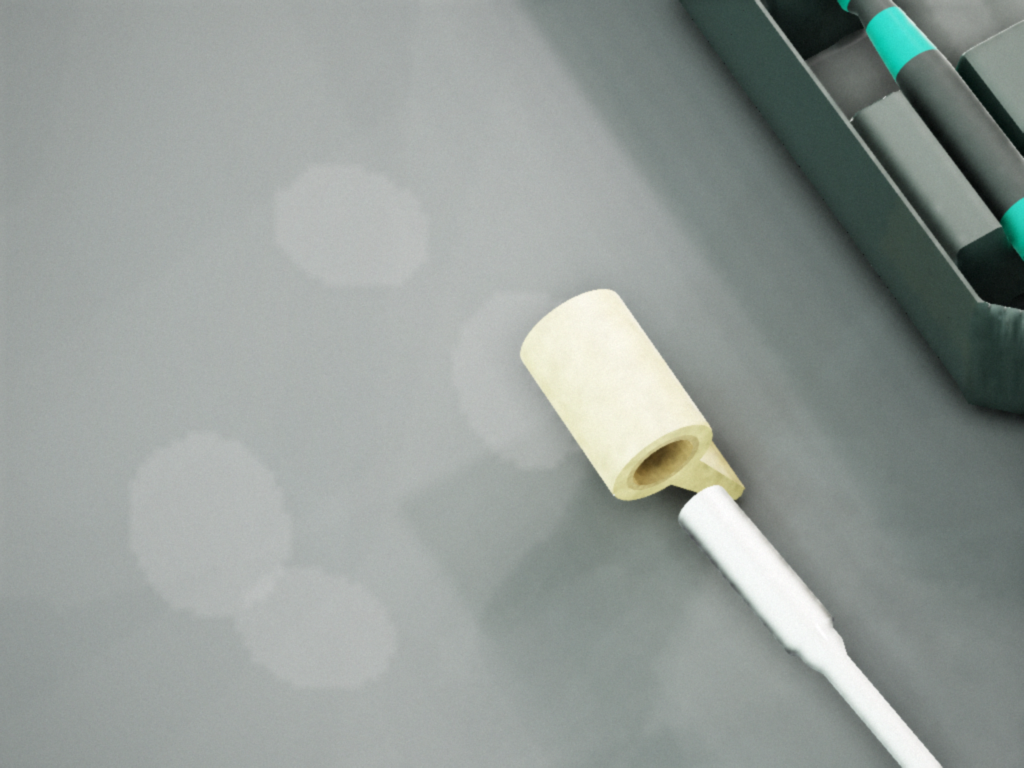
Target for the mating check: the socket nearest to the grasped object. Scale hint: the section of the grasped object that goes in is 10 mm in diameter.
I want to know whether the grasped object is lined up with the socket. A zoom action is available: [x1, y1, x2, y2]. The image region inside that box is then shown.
[600, 440, 860, 700]
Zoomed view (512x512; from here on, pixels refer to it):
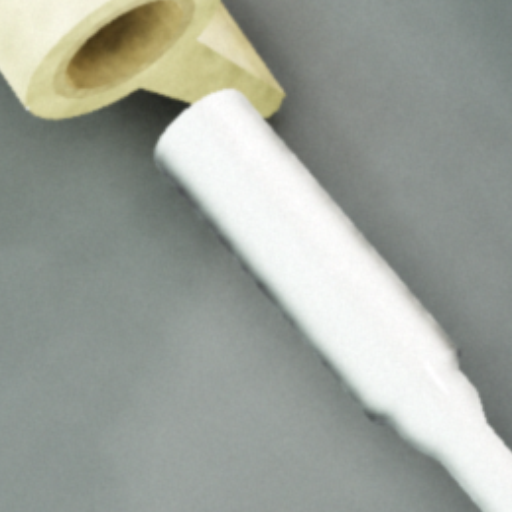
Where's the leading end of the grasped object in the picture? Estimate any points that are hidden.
(198, 129)
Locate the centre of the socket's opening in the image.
(124, 44)
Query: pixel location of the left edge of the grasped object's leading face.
(155, 164)
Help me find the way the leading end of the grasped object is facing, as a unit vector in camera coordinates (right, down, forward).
[-0.57, -0.68, 0.46]
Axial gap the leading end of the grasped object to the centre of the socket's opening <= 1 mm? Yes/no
no
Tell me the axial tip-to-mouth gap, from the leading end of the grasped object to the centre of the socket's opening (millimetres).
10
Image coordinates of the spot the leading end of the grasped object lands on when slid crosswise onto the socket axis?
(181, 128)
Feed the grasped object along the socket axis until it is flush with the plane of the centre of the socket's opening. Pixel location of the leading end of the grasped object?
(141, 45)
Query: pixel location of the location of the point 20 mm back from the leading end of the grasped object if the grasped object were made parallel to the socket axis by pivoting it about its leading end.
(318, 302)
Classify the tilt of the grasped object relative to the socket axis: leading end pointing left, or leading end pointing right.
left
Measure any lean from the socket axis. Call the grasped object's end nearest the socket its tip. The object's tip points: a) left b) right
a
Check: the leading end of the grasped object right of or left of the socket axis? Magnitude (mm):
1 mm right
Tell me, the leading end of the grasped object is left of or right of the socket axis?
right
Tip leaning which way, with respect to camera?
Away from the camera.
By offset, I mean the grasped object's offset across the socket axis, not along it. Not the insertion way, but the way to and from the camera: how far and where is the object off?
2 mm too far from the camera
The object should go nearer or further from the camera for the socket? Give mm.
Nearer, 2 mm.
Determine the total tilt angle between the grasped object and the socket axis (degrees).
6
